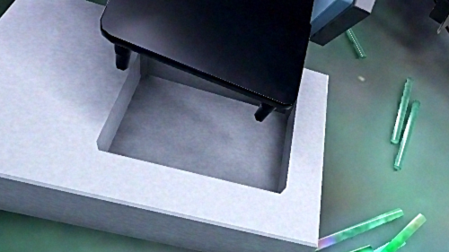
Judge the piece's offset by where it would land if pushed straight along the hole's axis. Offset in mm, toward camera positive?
-16.1 mm

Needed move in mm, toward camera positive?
16.1 mm

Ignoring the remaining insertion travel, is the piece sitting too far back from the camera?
Yes.

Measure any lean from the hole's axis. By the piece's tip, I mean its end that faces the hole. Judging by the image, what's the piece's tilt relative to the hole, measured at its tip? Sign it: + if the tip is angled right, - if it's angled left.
-7.5°

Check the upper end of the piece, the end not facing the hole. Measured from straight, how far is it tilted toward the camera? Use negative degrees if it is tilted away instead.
13.5°

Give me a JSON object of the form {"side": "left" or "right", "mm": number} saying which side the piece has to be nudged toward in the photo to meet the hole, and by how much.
{"side": "right", "mm": 3.2}

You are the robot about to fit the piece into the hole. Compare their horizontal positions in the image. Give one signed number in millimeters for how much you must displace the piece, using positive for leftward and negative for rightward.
-3.2 mm

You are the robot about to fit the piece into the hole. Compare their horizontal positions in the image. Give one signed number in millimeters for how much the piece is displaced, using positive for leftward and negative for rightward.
+3.2 mm
